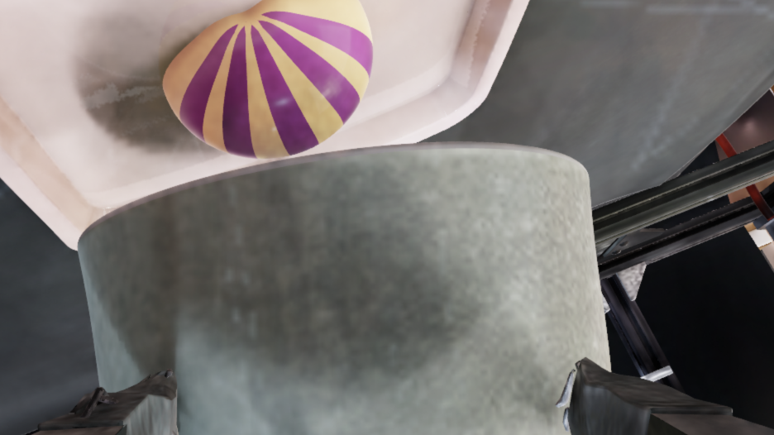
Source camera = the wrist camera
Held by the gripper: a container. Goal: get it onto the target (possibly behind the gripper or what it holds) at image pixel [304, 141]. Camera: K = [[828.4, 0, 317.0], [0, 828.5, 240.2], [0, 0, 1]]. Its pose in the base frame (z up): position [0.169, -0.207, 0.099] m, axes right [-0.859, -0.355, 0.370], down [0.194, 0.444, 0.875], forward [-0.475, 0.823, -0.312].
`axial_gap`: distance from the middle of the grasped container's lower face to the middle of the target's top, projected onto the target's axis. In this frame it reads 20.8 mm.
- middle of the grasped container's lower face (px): (335, 218)
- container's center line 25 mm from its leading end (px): (348, 316)
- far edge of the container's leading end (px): (357, 255)
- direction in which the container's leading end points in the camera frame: [-0.13, -0.97, 0.19]
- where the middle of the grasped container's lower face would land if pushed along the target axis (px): (304, 149)
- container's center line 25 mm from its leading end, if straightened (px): (373, 307)
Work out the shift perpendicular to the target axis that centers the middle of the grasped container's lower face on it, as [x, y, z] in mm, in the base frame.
[1.9, -4.2, 0.0]
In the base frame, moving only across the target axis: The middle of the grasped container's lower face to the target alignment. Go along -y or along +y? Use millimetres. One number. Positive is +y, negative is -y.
-4
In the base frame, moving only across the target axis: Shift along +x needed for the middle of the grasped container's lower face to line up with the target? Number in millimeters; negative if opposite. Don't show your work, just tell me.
2
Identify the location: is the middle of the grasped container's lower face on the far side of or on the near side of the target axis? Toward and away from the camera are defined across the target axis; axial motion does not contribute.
far side
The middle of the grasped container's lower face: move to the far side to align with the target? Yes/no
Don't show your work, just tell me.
no
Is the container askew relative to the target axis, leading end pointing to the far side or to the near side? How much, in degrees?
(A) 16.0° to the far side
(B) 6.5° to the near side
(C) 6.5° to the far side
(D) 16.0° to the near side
B
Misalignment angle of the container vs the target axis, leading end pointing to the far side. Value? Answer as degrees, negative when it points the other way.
-6.5
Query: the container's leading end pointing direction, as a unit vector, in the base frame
[-0.17, -0.23, -0.96]
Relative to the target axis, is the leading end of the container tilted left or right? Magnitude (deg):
15.3° right
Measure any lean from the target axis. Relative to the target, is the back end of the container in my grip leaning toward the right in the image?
No
